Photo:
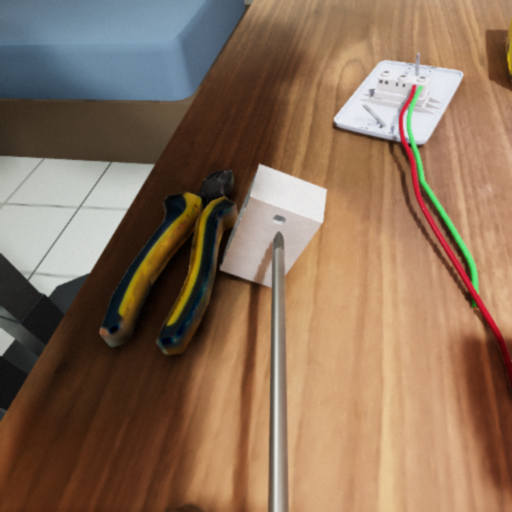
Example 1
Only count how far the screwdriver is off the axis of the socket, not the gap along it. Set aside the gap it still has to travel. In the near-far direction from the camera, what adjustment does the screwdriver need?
Move it nearer the camera.
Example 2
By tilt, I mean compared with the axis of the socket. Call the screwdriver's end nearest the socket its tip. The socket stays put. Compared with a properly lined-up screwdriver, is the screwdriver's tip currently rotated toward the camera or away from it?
The tip is rotated 7.7° away from the camera.
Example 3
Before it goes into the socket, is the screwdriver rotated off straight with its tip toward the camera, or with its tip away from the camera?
It's rotated with its tip away from the camera.
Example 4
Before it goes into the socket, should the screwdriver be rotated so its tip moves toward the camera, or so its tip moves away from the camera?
It should be rotated so its tip moves toward the camera.
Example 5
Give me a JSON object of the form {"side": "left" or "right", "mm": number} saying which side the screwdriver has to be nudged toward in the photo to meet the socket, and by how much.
{"side": "left", "mm": 0.9}
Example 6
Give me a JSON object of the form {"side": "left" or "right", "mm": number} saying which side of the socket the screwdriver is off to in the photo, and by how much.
{"side": "right", "mm": 0.9}
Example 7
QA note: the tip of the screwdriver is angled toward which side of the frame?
Left
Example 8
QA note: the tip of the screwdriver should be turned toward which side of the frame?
Right
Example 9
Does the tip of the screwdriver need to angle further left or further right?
Further right
